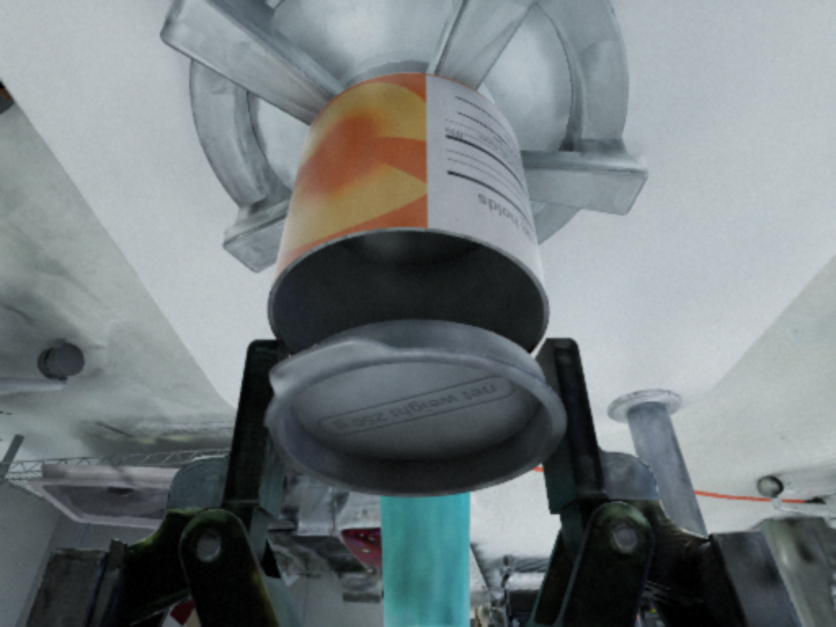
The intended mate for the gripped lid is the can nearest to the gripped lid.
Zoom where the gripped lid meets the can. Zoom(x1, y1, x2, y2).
zoom(100, 60, 620, 580)
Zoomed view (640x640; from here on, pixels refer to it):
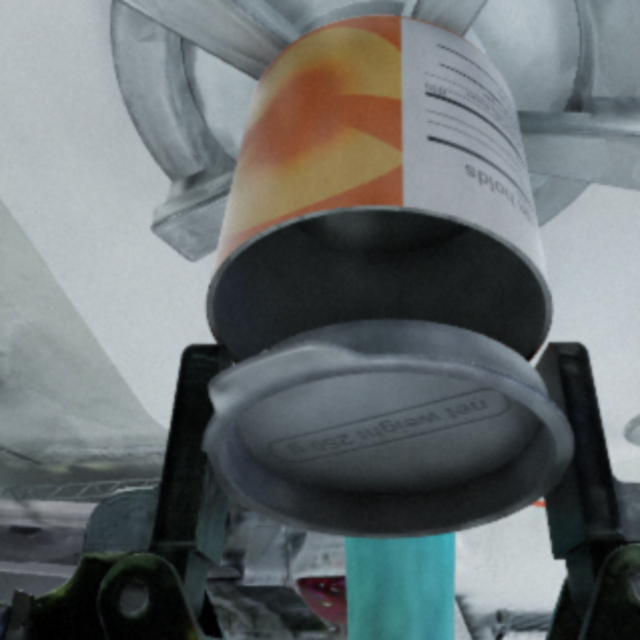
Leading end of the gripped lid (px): [388, 422]
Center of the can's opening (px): [379, 328]
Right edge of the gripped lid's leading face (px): [546, 421]
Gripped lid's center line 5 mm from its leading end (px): [388, 445]
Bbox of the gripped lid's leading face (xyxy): [226, 319, 549, 492]
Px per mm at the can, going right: 5.3
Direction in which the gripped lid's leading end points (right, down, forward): [-0.01, -0.76, 0.66]
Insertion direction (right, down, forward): [0.00, -0.80, 0.60]

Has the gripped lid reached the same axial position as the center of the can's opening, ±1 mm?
No
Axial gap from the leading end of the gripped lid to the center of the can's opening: 1.40 cm
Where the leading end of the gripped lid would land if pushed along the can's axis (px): [388, 359]
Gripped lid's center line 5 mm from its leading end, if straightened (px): [387, 446]

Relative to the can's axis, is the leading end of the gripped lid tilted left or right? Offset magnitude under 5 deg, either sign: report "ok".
ok

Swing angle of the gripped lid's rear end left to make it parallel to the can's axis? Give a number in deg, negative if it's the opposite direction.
0.6

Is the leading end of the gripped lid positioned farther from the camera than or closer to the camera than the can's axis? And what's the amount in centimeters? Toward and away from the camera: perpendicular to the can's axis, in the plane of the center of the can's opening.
Farther, 1.08 cm

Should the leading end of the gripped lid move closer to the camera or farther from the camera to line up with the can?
Closer

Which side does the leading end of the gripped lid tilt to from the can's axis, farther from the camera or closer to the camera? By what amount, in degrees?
Farther, 4.1 deg

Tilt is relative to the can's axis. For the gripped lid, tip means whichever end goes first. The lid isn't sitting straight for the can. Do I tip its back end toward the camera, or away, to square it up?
Away
